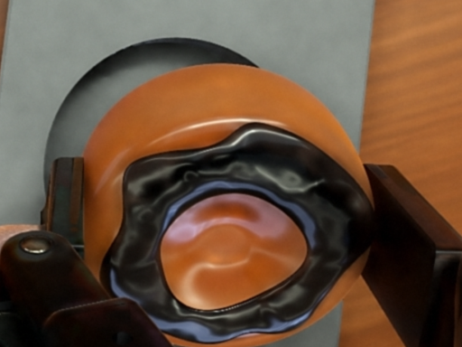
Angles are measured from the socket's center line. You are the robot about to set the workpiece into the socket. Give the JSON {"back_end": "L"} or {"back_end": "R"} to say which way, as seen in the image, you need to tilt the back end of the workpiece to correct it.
{"back_end": "R"}

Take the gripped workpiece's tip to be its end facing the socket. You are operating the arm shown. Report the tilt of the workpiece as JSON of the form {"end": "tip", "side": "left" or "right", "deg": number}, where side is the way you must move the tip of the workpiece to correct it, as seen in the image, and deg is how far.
{"end": "tip", "side": "left", "deg": 6}

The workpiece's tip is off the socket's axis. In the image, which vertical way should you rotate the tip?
Down

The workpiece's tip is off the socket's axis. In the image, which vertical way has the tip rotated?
Up

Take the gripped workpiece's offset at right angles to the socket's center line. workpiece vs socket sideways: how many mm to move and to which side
4.1 mm, left
